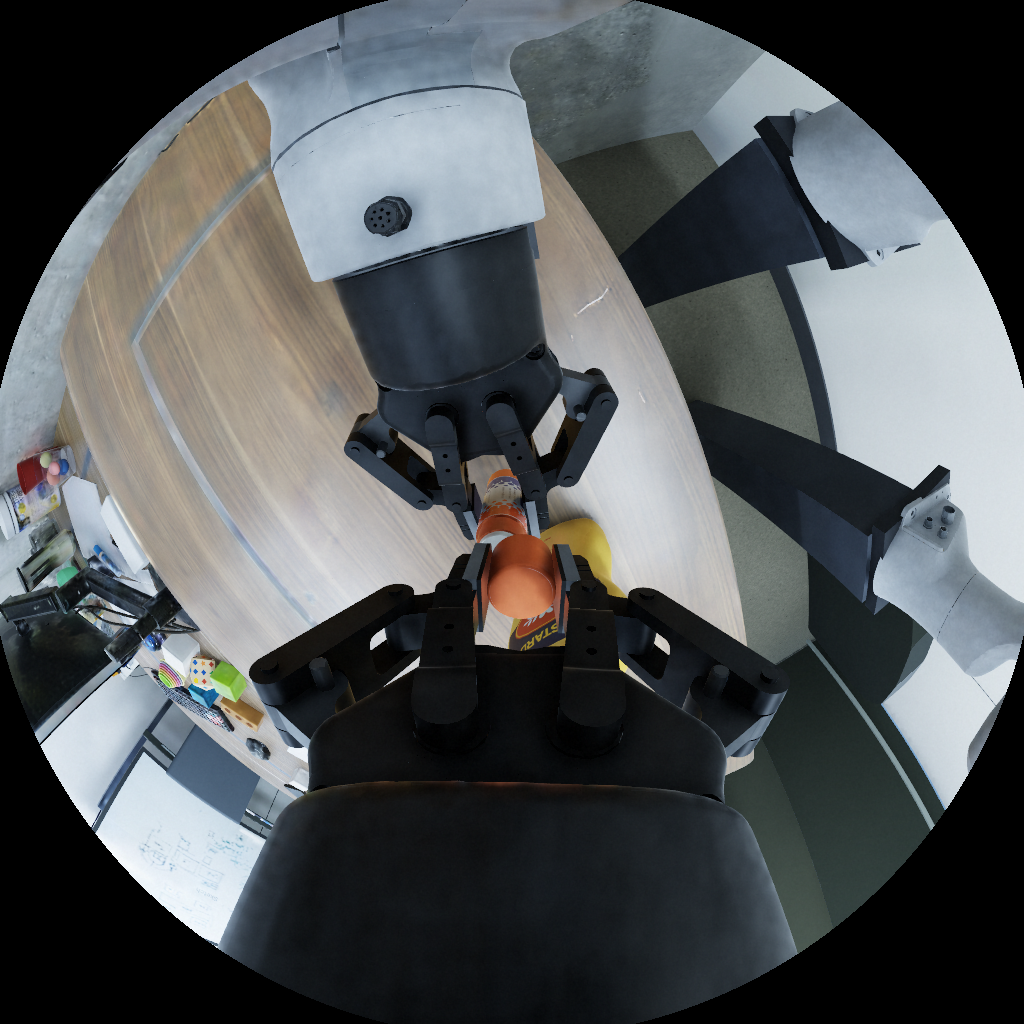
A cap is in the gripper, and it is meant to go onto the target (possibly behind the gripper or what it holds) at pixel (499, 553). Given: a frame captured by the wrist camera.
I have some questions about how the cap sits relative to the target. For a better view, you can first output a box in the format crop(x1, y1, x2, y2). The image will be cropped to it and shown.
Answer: crop(460, 450, 610, 600)
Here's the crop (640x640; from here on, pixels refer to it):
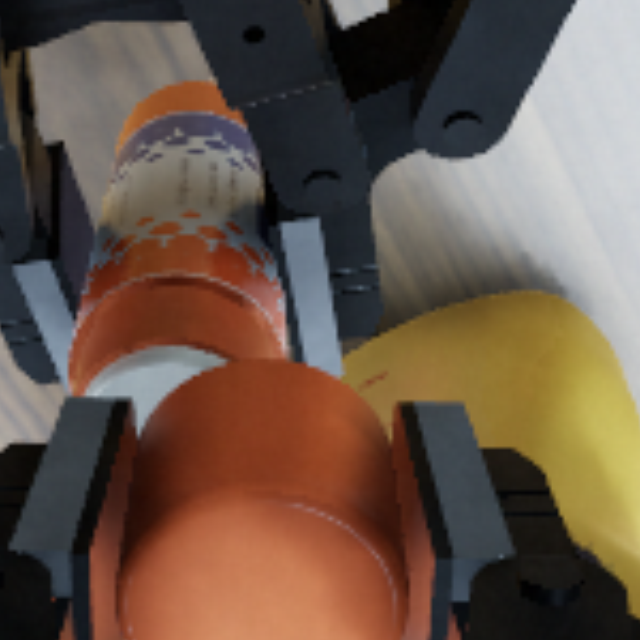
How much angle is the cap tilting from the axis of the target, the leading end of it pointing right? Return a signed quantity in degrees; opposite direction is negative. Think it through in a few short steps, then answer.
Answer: Leading end at [263, 473]
20 mm back along its center line: [262, 585]
If it were straight, that would be at [263, 586]
The difference has a component of 0.6 px left
At about 10.71 px/mm, that's 0.6 / 10.71 = 0.1 mm
Its tail end leans asin(0.1 / 20) = 0° that way
Final answer: 0
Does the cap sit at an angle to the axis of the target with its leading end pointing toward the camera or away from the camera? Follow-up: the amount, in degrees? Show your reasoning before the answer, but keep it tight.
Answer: If it were straight, the cap would be seen about 32° from end-on
It's seen about 32° from end-on
Its tail end leans 32 - 32 = 0°
Final answer: 0°
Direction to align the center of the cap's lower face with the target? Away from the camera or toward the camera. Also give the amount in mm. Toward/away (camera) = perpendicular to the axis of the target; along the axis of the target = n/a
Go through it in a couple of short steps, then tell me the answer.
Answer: Leading end at [263, 473], target at [170, 443]
Gap along the axis ≈ 15.6 mm
Pushed straight on, it lands at [263, 401]
Its miss has a component of 47.3 px toward the camera
Scale that way ≈ 7.58 px/mm
Offset = 47.3 / 7.58 = 6.2 mm
Final answer: 6.2 mm away
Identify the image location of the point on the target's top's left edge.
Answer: [71, 437]
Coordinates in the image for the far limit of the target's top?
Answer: [167, 525]
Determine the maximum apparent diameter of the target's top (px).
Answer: 196
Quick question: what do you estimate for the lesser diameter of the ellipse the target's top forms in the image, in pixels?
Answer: 167
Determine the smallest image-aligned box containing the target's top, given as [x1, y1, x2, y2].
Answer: [73, 356, 268, 525]
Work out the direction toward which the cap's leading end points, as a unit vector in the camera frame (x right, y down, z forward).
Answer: [0.03, -0.41, 0.91]
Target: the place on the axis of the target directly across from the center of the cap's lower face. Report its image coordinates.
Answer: [162, 518]
